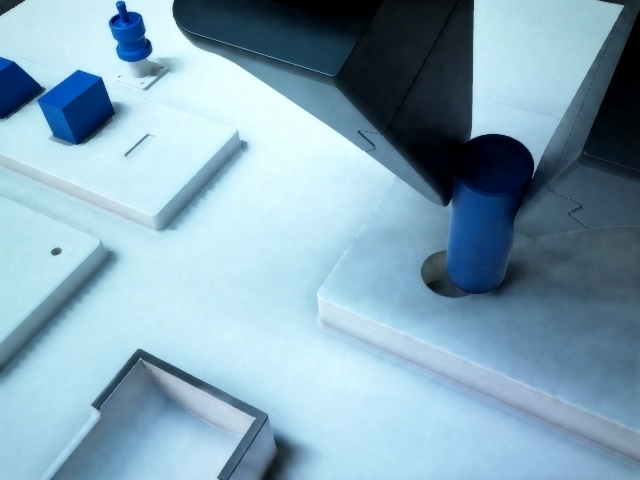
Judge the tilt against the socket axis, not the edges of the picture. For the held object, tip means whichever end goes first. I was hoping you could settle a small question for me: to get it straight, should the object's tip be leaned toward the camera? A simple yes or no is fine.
Yes
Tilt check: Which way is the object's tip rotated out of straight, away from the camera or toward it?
The tip is rotated 13° away from the camera.
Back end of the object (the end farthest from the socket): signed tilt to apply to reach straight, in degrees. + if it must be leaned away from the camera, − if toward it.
13°
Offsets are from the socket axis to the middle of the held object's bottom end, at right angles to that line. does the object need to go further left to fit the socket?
yes
